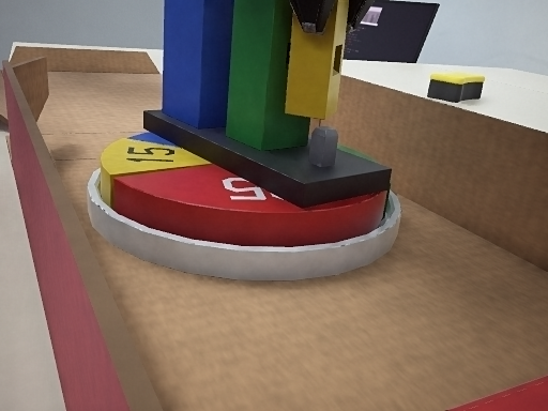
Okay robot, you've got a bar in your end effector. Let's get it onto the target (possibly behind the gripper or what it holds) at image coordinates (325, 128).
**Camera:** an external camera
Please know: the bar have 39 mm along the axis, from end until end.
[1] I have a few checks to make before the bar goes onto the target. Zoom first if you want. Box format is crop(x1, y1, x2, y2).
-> crop(240, 30, 370, 160)
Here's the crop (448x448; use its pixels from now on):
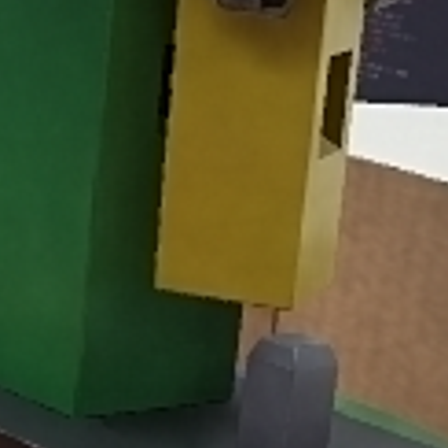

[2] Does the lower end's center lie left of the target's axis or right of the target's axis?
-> Left

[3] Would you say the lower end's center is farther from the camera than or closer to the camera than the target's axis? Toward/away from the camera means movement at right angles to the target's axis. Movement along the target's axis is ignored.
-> Farther

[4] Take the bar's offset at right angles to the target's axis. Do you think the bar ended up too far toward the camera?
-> No

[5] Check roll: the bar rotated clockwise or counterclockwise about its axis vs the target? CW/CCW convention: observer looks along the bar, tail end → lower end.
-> Counterclockwise

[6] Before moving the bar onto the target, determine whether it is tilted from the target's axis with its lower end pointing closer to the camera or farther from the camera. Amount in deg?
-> Farther, 2 deg

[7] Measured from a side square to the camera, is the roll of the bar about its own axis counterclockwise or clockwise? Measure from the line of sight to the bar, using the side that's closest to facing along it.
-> Clockwise

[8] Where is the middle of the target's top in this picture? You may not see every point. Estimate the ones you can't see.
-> [295, 339]

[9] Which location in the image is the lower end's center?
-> [244, 287]

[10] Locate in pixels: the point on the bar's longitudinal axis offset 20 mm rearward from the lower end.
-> [266, 76]

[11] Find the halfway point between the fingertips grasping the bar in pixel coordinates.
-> [309, 10]

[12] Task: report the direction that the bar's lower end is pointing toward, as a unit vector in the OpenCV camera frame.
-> [-0.07, 0.92, 0.38]

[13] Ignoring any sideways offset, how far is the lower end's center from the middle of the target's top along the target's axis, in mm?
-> 3 mm

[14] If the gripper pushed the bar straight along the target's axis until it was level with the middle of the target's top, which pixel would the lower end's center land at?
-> [241, 316]

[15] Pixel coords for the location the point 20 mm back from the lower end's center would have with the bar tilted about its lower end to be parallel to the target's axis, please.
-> [269, 76]
